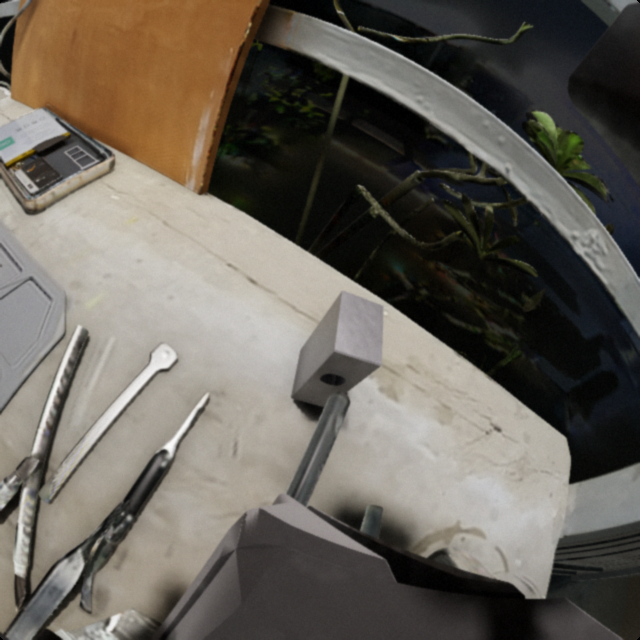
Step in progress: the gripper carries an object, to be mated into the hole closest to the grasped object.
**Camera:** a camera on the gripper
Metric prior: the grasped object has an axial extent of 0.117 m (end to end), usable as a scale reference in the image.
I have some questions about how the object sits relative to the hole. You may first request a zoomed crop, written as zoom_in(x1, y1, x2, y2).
zoom_in(270, 350, 380, 460)
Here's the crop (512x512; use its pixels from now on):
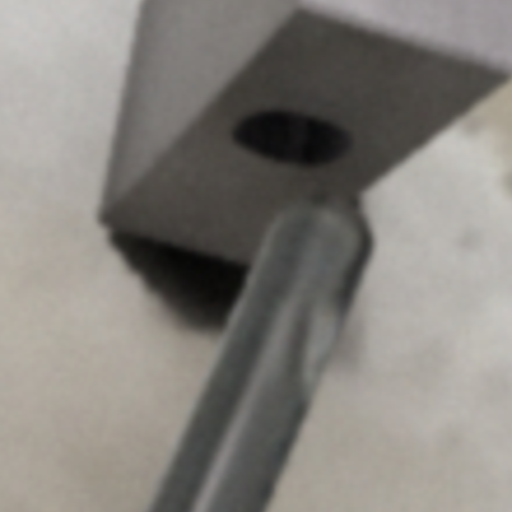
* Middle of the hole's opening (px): (292,139)
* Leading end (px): (333,210)
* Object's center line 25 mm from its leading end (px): (225,464)
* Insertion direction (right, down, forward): [0.14, -0.80, 0.59]
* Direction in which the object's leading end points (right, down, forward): [0.38, -0.73, 0.57]
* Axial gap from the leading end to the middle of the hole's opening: 4.4 mm
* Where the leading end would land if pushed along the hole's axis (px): (338,166)
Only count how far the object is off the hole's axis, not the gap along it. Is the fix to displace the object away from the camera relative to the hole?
No
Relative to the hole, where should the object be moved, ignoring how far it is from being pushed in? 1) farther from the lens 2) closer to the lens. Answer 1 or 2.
2
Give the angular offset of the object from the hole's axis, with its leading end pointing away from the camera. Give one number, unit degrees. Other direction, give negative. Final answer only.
1.2
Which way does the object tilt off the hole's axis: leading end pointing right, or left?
Right
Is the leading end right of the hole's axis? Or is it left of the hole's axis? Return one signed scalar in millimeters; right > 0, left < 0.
4.4
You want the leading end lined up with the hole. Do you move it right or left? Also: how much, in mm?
Left, 4.4 mm
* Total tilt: 14.5°
